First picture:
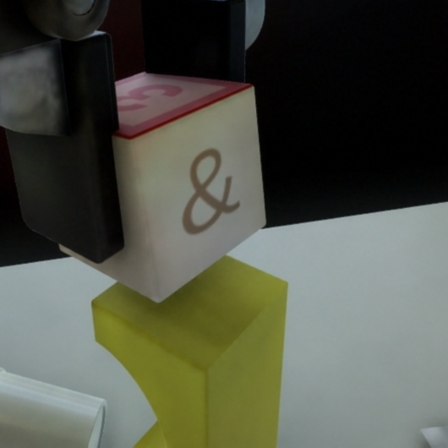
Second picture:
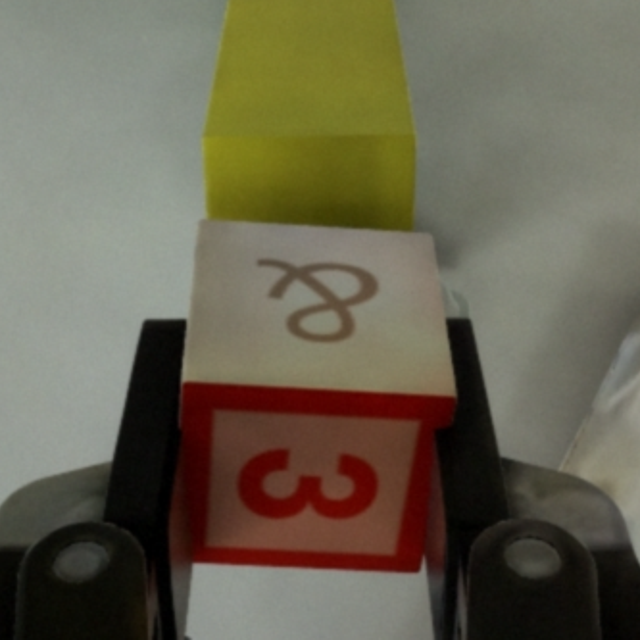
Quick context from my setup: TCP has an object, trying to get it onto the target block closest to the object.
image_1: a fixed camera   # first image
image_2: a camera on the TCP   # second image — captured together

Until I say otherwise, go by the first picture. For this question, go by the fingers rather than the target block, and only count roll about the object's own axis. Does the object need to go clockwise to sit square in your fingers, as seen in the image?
No
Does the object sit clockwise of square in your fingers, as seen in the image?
Yes
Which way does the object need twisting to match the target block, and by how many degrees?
Counterclockwise, 5.7°
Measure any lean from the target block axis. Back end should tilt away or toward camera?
toward
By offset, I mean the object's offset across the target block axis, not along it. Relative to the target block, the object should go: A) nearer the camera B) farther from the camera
A
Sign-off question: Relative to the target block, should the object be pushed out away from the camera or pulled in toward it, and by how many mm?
In toward the camera, 5.5 mm
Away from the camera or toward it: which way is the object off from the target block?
away
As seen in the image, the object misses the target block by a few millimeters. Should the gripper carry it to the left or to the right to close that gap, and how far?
To the right, 5.4 mm
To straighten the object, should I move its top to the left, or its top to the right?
Top to the right
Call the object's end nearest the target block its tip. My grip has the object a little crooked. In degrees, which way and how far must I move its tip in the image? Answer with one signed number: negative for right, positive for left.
6.1°
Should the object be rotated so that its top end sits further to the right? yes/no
yes
